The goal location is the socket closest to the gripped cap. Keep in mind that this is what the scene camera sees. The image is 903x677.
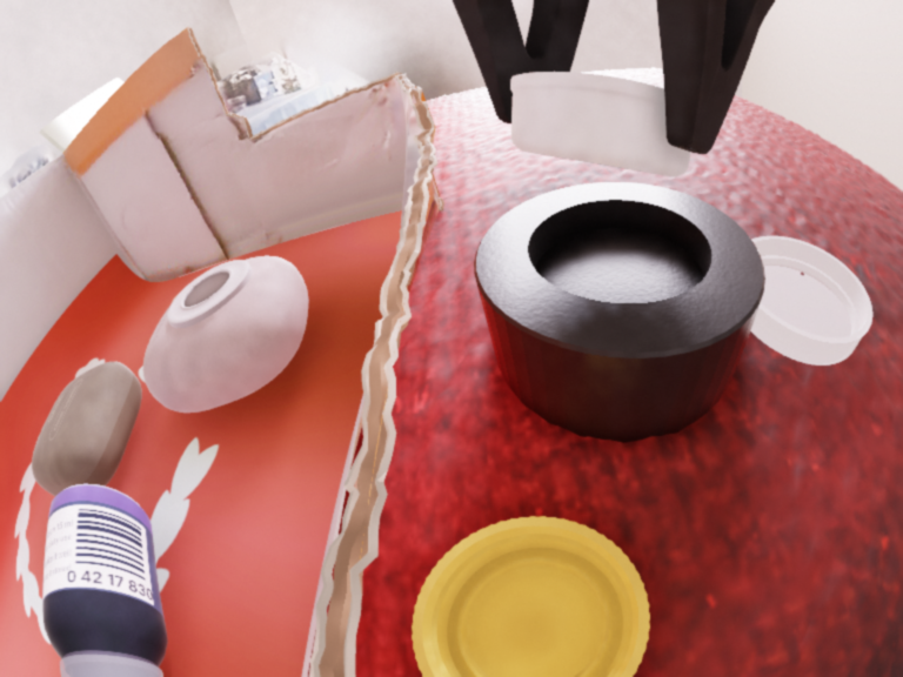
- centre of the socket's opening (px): (620, 241)
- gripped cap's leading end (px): (599, 159)
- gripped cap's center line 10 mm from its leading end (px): (604, 108)
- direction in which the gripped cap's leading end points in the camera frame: [-0.03, 0.86, 0.51]
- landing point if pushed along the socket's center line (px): (603, 234)
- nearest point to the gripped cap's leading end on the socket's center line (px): (618, 164)
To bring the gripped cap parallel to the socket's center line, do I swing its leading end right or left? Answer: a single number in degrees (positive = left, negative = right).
-11
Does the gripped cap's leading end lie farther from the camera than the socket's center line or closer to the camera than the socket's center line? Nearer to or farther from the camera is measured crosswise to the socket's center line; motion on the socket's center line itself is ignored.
farther
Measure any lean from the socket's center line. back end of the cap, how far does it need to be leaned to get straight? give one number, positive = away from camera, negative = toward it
-18°
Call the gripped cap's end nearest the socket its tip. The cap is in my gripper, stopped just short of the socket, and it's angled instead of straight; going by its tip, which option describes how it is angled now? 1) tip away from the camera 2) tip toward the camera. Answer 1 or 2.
2
